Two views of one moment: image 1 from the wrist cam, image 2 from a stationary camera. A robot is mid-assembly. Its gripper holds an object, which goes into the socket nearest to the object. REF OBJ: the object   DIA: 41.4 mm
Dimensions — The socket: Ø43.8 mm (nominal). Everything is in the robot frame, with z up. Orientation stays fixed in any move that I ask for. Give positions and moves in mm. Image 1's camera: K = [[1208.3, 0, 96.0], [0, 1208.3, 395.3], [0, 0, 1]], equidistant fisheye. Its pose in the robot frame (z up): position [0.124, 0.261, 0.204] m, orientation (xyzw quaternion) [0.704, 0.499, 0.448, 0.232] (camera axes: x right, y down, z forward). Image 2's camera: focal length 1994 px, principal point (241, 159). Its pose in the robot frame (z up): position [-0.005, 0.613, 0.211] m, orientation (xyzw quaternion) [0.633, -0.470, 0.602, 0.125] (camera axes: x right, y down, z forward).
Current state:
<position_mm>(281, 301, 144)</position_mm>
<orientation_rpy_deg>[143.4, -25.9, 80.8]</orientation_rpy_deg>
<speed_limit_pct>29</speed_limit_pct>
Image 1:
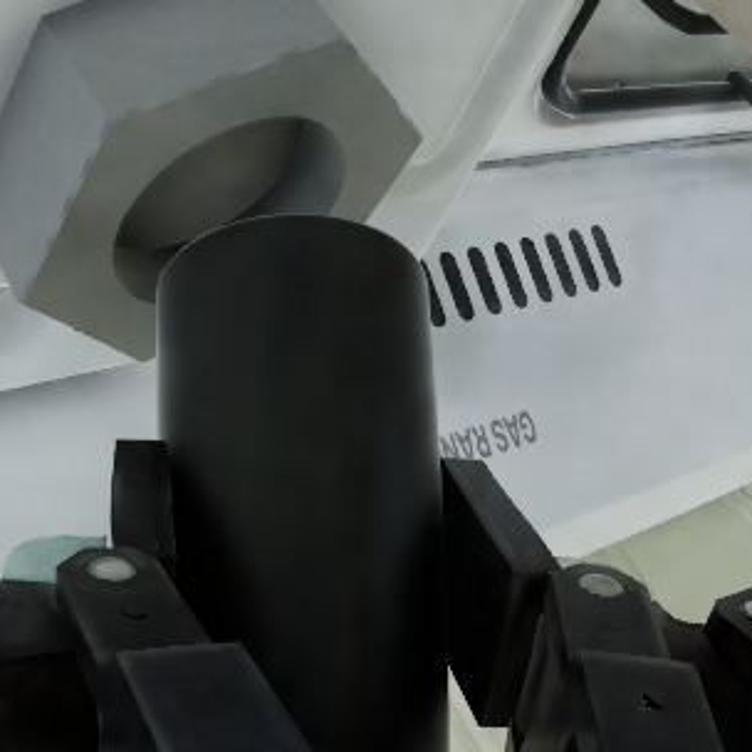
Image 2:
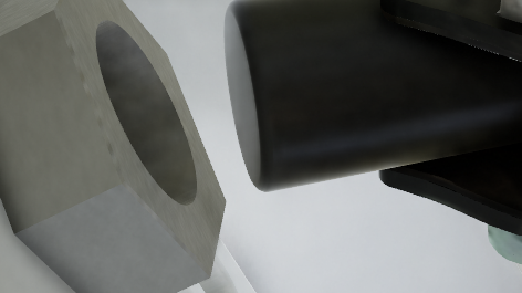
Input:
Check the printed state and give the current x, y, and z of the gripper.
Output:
(281, 301, 144)
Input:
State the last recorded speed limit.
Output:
29%
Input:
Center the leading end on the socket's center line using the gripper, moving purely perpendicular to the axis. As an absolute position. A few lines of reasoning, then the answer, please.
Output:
Now at (281, 301, 144)
Move by (7, 1, 0)
x: 281 + 7 = 288
y: 301 + 1 = 302
z: 144 + 0 = 144
So: (288, 302, 144)
